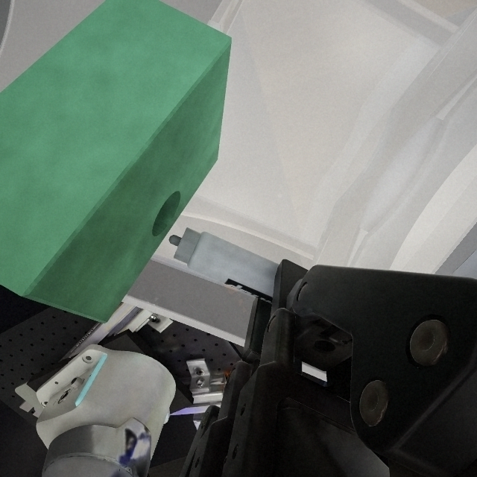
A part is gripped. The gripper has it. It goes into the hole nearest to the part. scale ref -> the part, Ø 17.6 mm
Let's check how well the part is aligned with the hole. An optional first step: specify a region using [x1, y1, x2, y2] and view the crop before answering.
[110, 150, 290, 330]
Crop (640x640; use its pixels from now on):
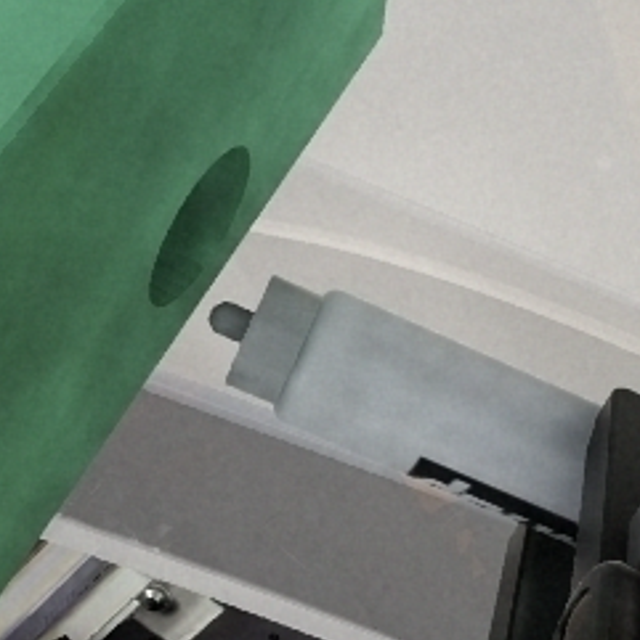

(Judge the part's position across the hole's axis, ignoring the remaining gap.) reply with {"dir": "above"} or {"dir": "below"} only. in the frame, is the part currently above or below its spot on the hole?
{"dir": "below"}

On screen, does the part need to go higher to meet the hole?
Yes

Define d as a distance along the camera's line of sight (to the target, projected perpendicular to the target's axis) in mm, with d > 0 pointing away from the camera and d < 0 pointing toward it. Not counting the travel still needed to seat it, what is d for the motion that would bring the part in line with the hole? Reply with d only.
-8

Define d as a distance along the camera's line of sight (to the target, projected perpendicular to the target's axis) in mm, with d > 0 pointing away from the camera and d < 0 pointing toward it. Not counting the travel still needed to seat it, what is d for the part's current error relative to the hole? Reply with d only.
8

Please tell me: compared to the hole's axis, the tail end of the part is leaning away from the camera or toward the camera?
away

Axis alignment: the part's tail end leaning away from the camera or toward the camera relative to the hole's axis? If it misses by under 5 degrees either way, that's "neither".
away

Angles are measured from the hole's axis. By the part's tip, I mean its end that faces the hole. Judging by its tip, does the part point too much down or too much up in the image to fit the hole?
down

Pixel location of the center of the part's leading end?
(210, 312)

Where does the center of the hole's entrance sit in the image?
(201, 227)

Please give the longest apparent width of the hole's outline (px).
182

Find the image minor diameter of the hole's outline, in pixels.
53

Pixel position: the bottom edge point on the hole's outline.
(155, 307)

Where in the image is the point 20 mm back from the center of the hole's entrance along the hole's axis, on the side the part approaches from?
(356, 312)

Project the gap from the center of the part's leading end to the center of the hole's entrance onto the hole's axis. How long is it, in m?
0.004 m

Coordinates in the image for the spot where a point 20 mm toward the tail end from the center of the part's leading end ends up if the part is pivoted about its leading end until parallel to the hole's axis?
(356, 392)
